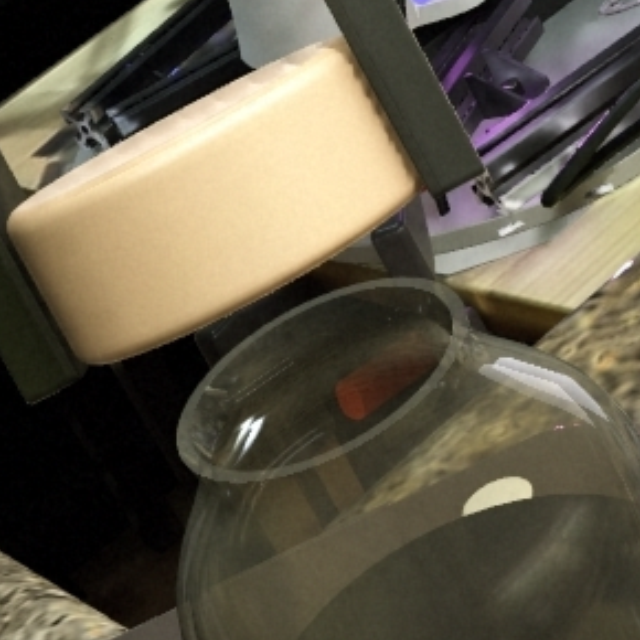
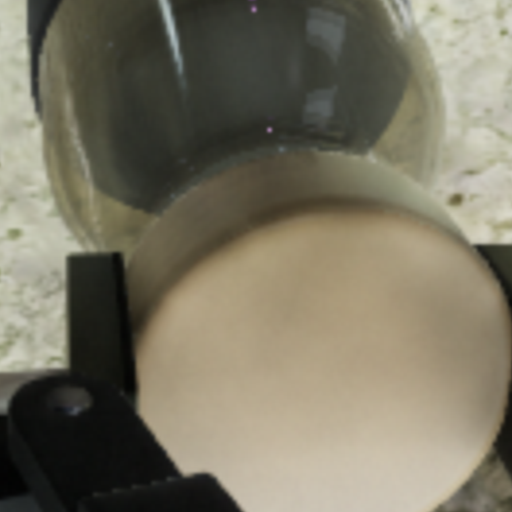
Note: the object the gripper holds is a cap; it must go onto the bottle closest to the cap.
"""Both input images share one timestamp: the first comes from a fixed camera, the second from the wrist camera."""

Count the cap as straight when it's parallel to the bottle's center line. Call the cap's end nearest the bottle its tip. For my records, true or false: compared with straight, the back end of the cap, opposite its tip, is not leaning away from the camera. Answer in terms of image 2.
True
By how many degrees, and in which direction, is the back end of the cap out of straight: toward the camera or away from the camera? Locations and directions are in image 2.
17°, toward the camera
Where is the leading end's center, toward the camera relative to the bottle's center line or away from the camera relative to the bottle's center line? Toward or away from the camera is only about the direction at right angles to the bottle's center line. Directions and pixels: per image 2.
Toward
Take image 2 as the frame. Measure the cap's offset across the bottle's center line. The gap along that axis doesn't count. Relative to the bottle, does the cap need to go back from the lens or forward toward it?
Back from the lens, 3 mm.
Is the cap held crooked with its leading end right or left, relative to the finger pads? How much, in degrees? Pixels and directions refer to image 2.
0 deg
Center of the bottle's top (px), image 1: [319, 374]
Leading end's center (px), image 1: [258, 269]
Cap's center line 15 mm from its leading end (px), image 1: [201, 165]
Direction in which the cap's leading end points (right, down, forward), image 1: [0.47, 0.87, 0.12]
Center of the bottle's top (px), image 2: [279, 257]
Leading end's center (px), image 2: [296, 319]
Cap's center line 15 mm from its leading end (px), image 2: [316, 373]
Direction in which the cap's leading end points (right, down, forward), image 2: [-0.04, -0.34, 0.94]
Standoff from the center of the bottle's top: 16 mm
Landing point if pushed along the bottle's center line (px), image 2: [275, 245]
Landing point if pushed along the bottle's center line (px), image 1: [312, 367]
